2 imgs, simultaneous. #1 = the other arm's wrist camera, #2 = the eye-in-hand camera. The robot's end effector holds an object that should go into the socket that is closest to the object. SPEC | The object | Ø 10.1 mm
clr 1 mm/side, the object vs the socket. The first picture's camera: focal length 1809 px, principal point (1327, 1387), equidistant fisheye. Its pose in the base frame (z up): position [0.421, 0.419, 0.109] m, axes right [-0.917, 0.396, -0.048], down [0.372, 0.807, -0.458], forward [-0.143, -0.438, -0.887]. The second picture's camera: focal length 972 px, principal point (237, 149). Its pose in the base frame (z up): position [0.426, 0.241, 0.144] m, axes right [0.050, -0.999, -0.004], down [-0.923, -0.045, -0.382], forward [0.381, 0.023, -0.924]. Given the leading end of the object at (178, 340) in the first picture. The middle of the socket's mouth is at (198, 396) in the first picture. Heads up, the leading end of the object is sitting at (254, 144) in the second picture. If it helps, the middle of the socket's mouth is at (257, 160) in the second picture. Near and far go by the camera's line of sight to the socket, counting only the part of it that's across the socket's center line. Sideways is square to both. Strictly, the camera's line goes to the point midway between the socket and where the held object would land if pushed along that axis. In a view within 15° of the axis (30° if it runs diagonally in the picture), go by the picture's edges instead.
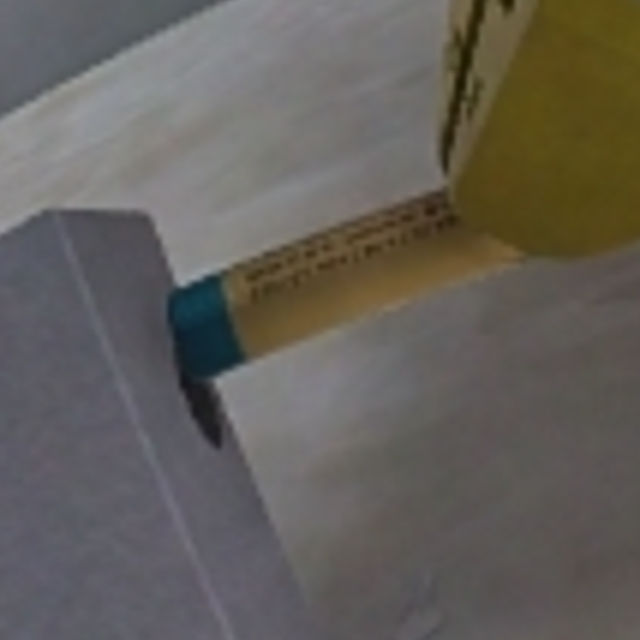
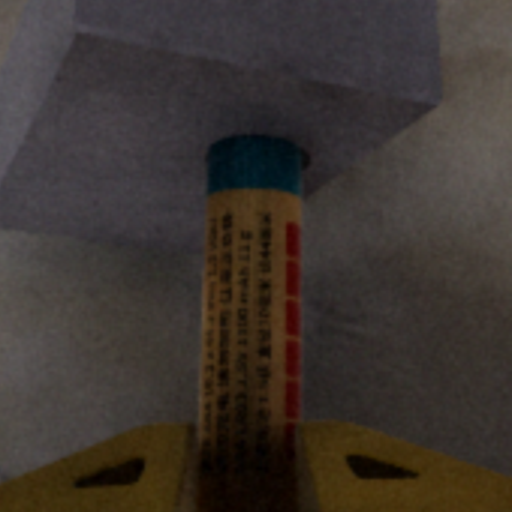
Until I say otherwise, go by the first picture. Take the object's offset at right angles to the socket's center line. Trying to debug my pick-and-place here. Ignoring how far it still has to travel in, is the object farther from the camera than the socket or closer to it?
Closer
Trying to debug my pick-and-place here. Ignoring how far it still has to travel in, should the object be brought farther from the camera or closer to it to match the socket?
Farther
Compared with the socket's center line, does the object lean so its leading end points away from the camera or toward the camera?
Toward
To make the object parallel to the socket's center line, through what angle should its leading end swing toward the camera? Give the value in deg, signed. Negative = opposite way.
-2
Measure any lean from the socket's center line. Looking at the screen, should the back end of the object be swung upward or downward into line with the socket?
upward
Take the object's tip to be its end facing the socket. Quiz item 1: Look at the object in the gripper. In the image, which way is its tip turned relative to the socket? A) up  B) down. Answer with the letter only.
A
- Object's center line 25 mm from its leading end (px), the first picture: (419, 246)
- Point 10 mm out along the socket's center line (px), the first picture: (288, 351)
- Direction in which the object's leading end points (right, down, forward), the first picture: [-0.91, 0.36, -0.23]
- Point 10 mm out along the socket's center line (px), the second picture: (256, 244)
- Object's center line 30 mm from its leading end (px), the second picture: (249, 434)
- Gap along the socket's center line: 1 mm
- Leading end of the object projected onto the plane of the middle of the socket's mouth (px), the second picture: (254, 137)
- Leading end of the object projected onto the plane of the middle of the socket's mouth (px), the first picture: (170, 344)
